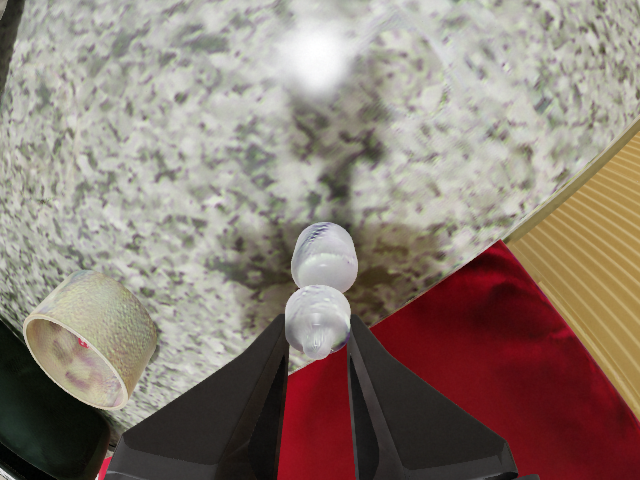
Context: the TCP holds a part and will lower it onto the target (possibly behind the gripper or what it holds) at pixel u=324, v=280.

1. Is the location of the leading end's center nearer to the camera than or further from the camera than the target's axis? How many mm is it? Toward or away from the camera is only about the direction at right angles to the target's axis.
2.0 mm nearer
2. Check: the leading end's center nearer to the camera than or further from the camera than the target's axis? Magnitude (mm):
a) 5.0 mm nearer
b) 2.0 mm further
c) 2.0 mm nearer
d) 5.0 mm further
c
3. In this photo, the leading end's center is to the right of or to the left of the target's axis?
Left
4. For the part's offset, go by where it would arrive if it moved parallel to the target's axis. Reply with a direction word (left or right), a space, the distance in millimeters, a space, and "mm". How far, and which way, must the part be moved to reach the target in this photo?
right 2.0 mm
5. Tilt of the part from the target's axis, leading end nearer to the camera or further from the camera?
Nearer
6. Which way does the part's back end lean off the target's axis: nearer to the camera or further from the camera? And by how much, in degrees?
2.1° further
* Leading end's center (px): [318, 309]
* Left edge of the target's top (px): [303, 279]
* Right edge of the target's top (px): [344, 280]
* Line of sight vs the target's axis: 33.4°
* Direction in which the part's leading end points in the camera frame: [0.01, -0.48, 0.88]
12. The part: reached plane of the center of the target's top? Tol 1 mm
No
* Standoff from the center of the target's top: 21.9 mm
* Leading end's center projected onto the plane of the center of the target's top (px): [319, 276]
